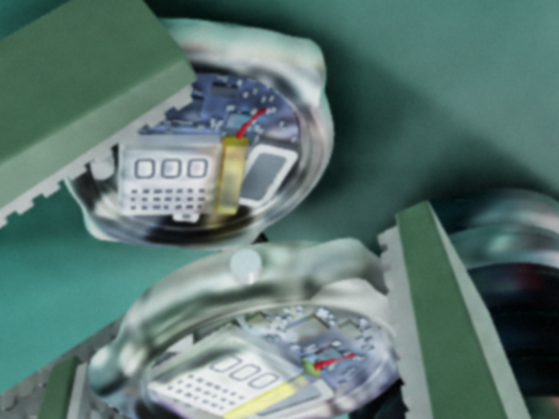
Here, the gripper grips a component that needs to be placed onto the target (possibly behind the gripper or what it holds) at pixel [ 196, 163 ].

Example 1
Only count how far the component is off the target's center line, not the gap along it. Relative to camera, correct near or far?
Near
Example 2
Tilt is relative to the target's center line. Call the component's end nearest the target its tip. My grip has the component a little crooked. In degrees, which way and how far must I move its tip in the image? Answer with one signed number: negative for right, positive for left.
-2.1°
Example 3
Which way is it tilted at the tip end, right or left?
left
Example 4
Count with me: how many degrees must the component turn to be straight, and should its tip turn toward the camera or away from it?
3.4 degrees, away from the camera.
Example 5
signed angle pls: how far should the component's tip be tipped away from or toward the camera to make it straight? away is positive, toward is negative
+3.4°
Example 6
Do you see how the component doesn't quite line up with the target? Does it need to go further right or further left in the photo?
It needs to go further left.
